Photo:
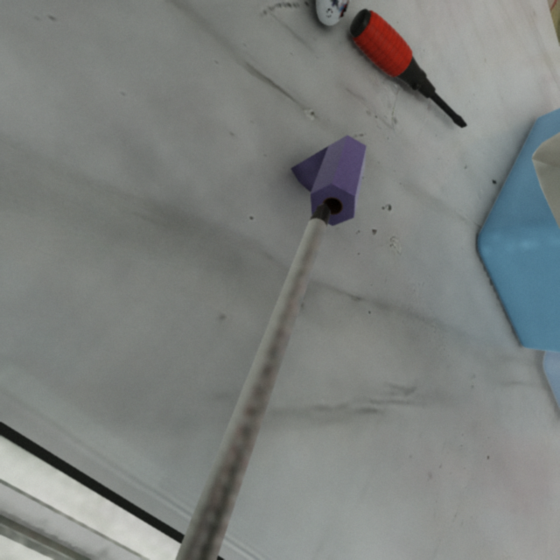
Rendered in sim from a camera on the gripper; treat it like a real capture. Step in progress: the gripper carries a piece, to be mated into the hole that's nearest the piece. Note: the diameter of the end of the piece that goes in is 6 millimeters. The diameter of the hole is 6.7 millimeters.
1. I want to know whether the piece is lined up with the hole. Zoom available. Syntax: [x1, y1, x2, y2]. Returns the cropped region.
[280, 140, 380, 240]
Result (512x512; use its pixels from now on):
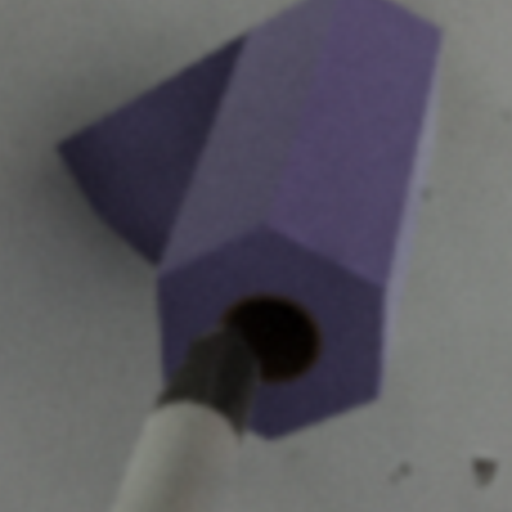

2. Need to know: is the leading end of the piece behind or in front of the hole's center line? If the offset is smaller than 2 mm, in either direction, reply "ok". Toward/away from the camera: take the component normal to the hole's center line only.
in front

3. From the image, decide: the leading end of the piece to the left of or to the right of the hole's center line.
left

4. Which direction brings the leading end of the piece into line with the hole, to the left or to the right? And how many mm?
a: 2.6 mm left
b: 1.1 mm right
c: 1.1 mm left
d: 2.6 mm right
d
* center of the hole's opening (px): (268, 339)
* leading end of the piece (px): (231, 330)
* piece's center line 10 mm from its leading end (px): (198, 421)
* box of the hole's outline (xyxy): [221, 298, 316, 379]
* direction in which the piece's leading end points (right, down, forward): [0.30, -0.72, 0.62]
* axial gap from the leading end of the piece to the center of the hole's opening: 4.5 mm
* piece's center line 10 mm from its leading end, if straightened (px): (201, 423)
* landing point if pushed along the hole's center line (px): (244, 291)
